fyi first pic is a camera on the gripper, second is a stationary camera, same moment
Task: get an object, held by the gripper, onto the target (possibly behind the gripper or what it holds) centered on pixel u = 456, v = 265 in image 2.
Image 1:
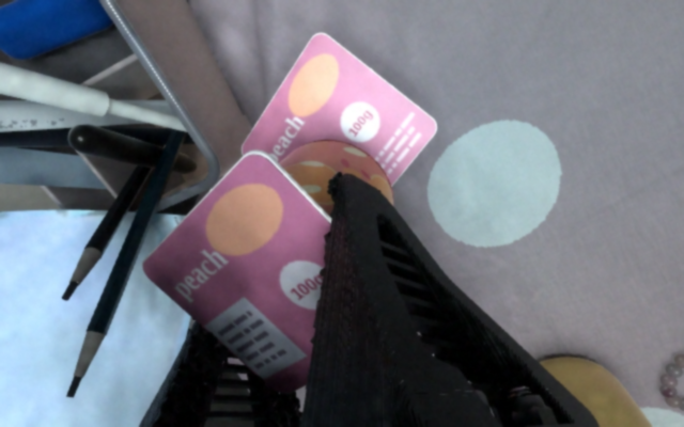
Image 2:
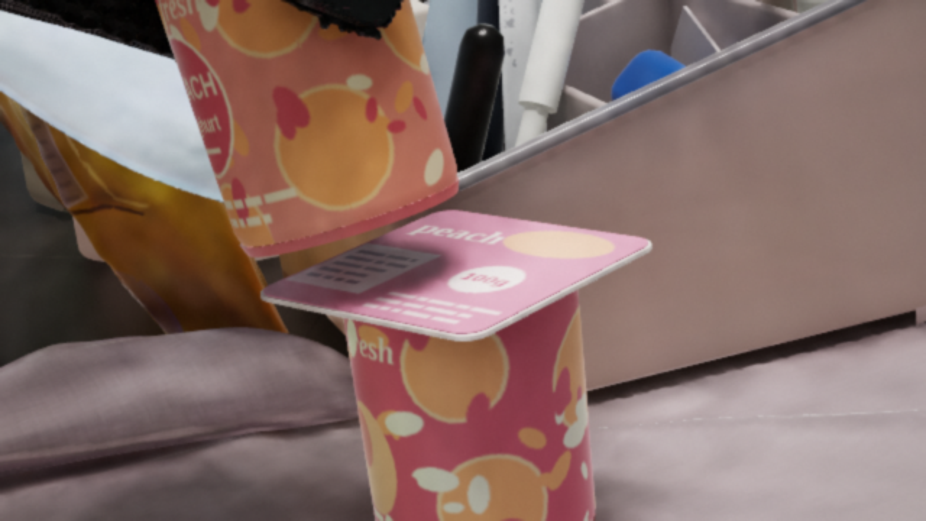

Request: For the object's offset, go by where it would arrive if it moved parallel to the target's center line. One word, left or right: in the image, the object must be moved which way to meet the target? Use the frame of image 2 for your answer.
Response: right
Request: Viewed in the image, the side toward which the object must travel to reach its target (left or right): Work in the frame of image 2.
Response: Right
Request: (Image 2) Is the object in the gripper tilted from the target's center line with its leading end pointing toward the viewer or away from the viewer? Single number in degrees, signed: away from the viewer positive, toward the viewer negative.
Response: -10
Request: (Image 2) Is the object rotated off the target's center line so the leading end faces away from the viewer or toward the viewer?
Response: toward
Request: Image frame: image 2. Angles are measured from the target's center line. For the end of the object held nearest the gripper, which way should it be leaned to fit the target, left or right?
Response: right
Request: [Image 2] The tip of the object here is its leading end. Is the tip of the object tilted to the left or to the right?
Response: The tip is tilted to the right.
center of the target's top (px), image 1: x=335, y=139
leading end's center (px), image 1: x=335, y=194
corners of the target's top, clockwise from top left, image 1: x=318, y=25, x=443, y=125, x=349, y=238, x=235, y=152
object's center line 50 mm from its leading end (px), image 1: x=289, y=265
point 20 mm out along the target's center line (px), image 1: x=327, y=146
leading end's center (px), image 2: x=352, y=221
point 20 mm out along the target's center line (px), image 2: x=446, y=176
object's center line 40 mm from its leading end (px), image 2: x=296, y=39
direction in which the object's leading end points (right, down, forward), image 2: [0.29, 0.95, 0.15]
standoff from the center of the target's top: 12.3 mm
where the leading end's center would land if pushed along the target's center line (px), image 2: x=360, y=276
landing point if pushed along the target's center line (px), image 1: x=339, y=187
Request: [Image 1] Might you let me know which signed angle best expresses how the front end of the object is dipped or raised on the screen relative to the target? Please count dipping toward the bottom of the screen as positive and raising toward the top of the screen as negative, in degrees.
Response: -11°
